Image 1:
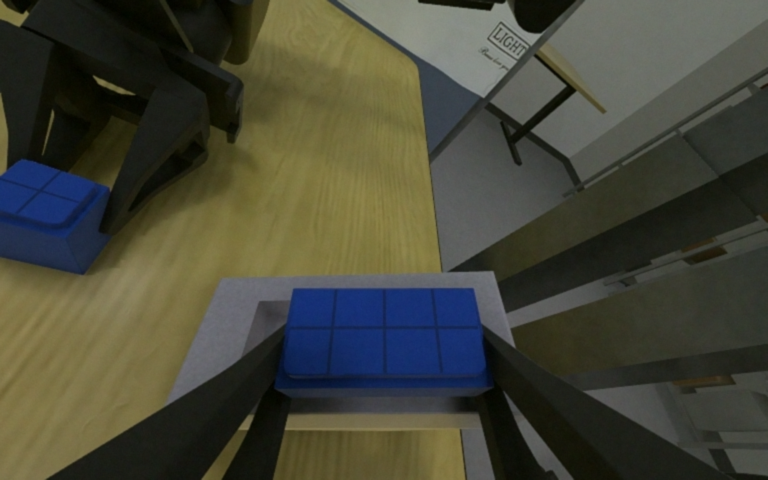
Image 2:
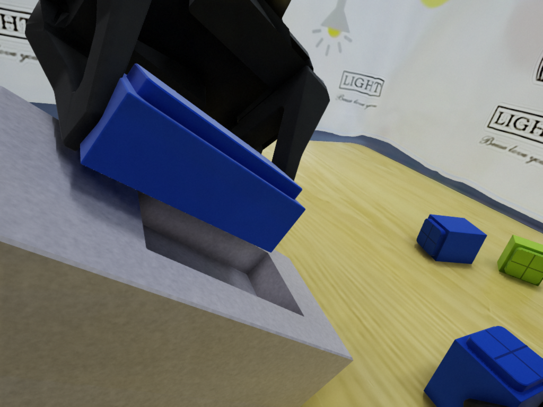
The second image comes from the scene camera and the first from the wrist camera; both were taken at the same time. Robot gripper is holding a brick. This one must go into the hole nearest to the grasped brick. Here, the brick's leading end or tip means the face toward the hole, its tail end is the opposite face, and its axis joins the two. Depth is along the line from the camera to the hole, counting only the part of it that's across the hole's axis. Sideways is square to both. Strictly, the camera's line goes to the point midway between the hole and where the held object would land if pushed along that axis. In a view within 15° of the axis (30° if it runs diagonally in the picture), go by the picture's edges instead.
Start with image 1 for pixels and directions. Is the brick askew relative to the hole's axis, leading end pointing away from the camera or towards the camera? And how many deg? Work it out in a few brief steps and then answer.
Leading end at [383, 349]
20 mm back along its center line: [384, 332]
If it were straight, that would be at [380, 326]
The difference has a component of 6.4 px towards the camera
At about 2.99 px/mm, that's 6.4 / 2.99 = 2.1 mm
Its tail end leans asin(2.1 / 20) = 6° that way, so its leading end points away from the camera
Answer: away, 6 degrees
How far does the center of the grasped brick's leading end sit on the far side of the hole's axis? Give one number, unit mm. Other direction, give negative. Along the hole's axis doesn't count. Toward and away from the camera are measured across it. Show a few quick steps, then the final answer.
Image 1: leading end at [383, 349], hole at [327, 338]
Image 2: leading end at [182, 192], hole at [225, 251]
Let g be the gap along the axis, d the offset away from image 1's camera, and s the offset to the right in image 1
s ≈ 19.1 mm
In image 1 it looks -13.7 mm out along the axis: 0.43 g + 0.89 d - 0.16 s = -13.7
In image 2 it looks 3.8 mm out along the axis: 0.94 g - 0.16 d - 0.31 s = 3.8
Solving: g = 7.7 mm, d = -15.7 mm
Answer: -15.7
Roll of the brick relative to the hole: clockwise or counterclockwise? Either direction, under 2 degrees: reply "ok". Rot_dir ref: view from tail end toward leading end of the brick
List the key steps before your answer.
Across its leading end, its midline runs from [297, 349] to [468, 348]
Matched to the hole, that would run from [298, 348] to [468, 349]
So it's rolled about 1° counterclockwise
Answer: ok
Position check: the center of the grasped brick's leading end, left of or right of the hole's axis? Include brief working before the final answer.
Leading end at [383, 349], hole at [327, 338]
Gap along the axis ≈ 7.7 mm
Pushed straight in, it lands at [384, 356]
Its miss has a component of 48.2 px right
Scale that way ≈ 2.53 px/mm
Offset = 48.2 / 2.53 = 19.1 mm
Answer: right
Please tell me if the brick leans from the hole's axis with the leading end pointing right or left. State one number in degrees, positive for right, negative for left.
-2
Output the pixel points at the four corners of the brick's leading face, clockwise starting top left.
[304, 308], [461, 308], [476, 396], [290, 397]
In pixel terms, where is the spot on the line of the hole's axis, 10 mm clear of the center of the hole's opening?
[322, 328]
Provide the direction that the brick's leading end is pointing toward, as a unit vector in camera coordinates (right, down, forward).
[-0.01, 0.58, 0.81]
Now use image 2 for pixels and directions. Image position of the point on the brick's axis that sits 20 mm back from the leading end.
[219, 141]
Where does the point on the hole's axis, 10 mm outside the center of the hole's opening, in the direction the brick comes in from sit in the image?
[245, 231]
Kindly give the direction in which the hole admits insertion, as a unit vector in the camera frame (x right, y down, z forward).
[-0.69, 0.71, 0.16]
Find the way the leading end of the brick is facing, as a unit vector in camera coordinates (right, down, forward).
[-0.61, 0.78, 0.13]
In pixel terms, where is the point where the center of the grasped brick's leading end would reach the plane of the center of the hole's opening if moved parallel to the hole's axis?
[167, 209]
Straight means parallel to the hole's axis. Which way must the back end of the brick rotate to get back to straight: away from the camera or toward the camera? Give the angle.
Toward the camera, 2°
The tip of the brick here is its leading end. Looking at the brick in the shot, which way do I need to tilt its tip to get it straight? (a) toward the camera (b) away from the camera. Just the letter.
b
